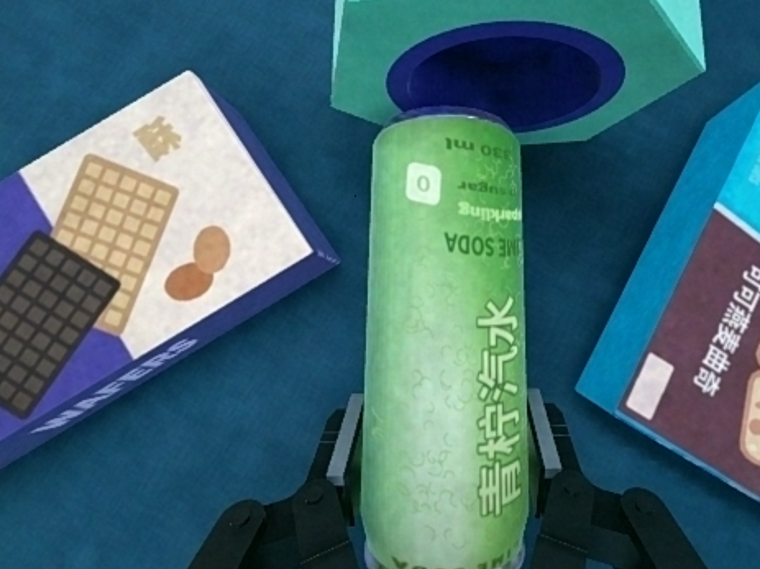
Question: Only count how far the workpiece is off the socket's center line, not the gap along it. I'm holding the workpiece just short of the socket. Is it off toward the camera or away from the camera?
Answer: It's off away from the camera.

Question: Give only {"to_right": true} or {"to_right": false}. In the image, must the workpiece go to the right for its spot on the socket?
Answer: {"to_right": true}
